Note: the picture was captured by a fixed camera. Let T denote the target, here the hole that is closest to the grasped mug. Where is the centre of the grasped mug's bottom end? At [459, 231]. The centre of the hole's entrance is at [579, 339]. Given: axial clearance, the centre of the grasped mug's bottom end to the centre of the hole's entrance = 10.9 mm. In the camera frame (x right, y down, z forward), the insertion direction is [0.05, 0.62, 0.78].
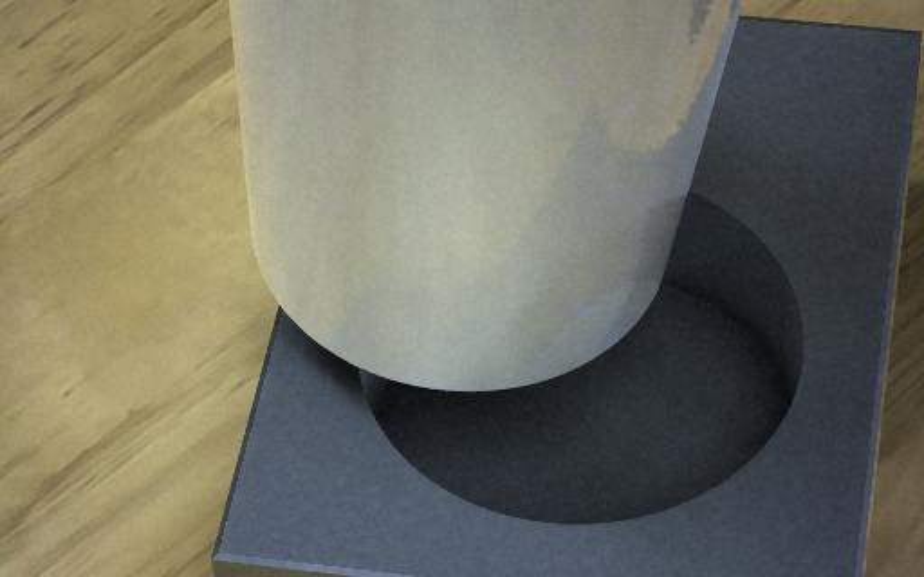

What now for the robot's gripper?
Swing the grasped mug's top 7° to the left, pivoting on its leading end. Move the grasped mug 18.5 mm to the right and 15.5 mm toward the viewer. Then push it straight in.
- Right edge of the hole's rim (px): [803, 324]
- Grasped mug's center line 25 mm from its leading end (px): [469, 130]
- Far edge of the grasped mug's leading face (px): [452, 78]
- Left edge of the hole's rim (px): [357, 353]
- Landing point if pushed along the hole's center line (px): [463, 272]
